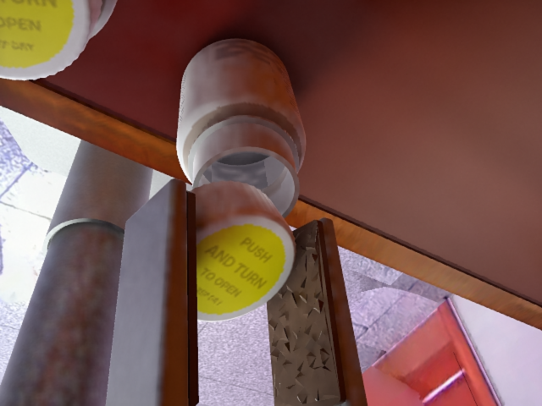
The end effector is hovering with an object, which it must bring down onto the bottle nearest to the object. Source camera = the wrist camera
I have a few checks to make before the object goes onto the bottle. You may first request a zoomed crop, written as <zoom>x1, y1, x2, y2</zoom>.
<zoom>90, 70, 360, 340</zoom>
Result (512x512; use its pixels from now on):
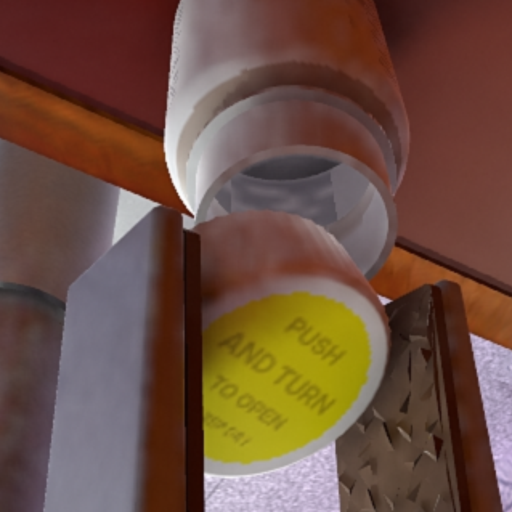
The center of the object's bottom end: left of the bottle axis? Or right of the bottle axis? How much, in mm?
left, 9.5 mm
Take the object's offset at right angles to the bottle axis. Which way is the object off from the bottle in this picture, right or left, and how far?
Left, 9.5 mm
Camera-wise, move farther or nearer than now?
Nearer
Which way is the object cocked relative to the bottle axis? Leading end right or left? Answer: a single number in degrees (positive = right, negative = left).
-17
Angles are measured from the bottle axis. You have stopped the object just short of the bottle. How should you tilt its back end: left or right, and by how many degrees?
Left, 17°
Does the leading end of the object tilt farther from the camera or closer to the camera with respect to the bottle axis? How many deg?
farther, 3°
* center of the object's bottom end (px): (239, 318)
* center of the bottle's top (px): (297, 231)
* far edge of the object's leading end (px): (248, 409)
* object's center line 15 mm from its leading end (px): (272, 382)
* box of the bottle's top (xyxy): [194, 145, 398, 308]
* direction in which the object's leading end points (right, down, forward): [-0.38, -0.53, 0.75]
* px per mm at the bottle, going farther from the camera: 5.2
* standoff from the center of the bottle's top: 10.0 mm
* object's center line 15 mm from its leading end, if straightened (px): (240, 391)
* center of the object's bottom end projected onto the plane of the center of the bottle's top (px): (238, 275)
